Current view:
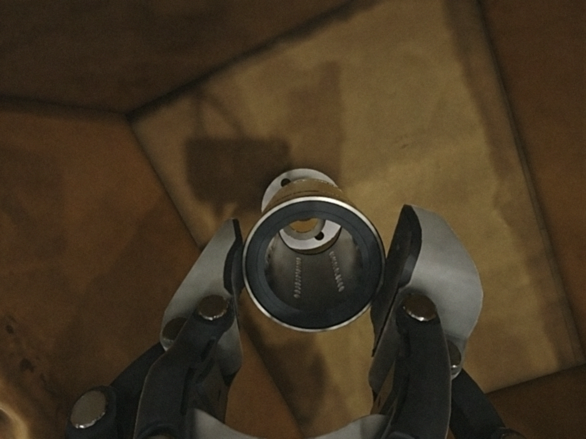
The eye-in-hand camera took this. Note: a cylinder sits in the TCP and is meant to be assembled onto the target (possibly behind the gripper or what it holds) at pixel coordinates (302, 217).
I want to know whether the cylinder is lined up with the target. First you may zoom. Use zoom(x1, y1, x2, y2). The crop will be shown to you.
zoom(210, 150, 370, 310)
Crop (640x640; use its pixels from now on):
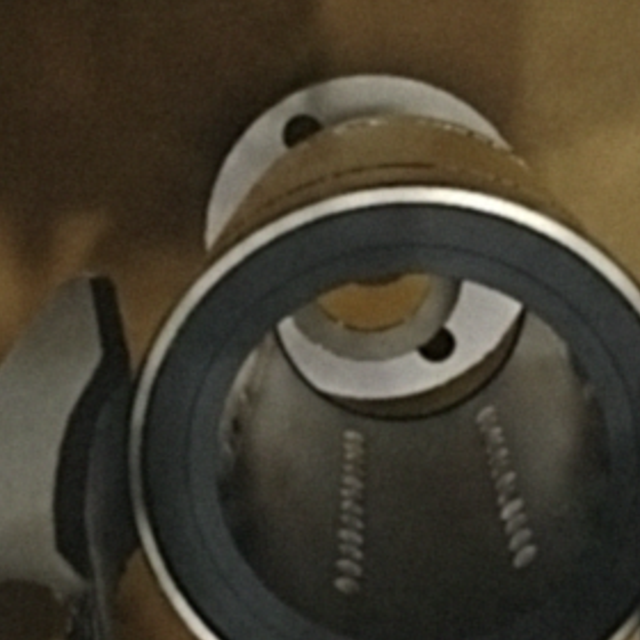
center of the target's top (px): (369,271)
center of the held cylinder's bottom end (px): (397,295)
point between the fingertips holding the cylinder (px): (420,315)
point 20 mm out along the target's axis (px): (367,308)
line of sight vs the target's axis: 14.4°
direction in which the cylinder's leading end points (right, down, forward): [0.03, -0.21, 0.98]
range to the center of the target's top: 19.2 cm
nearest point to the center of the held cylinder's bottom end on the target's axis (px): (368,291)

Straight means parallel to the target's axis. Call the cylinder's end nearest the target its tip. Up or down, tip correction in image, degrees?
Up 2.8°

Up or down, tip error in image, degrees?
Down 2.8°

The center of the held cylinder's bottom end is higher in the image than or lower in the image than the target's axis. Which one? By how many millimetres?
lower, 1 mm
